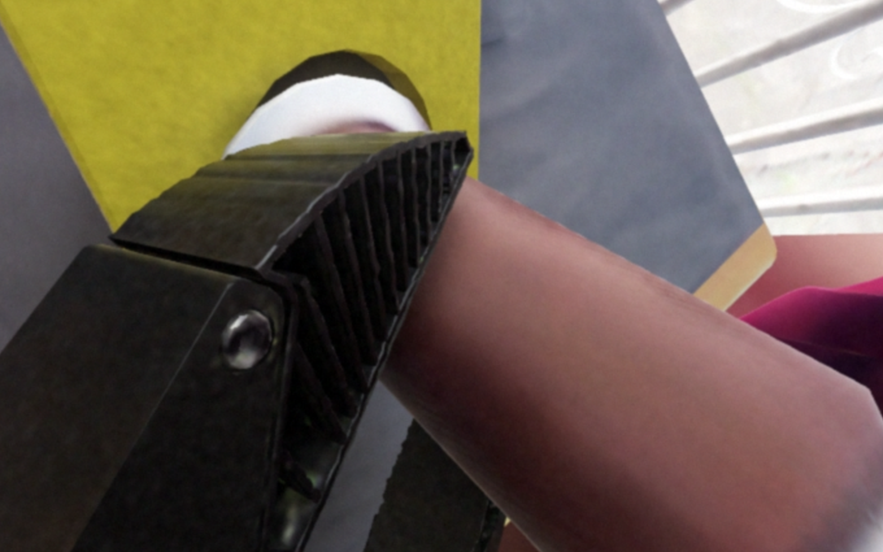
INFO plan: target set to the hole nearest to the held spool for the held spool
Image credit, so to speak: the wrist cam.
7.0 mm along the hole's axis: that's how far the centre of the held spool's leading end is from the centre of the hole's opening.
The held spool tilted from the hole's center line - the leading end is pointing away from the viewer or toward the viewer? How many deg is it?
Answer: Away, 1 deg
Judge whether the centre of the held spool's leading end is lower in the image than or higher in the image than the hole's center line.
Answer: Lower
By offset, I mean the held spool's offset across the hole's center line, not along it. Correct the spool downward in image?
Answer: No
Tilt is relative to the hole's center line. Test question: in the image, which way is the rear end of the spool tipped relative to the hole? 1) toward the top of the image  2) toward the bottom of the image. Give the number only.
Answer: 2
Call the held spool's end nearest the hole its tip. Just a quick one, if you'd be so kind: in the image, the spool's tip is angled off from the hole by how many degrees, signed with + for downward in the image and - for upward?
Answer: -7°
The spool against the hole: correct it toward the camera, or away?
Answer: away
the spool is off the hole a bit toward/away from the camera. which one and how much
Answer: toward, 6.9 mm
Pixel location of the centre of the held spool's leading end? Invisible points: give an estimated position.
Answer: [336, 205]
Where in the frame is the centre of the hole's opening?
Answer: [350, 182]
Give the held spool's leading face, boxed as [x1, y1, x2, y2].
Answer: [207, 74, 429, 308]
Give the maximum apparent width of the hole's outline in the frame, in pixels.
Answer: 247 px
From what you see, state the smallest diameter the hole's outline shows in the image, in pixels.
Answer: 195 px
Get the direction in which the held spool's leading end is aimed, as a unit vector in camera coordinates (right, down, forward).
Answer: [-0.59, -0.45, 0.67]
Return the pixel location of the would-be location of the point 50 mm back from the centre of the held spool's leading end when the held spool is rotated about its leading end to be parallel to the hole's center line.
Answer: [456, 267]
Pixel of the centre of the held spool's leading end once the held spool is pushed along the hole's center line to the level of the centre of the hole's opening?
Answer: [324, 199]
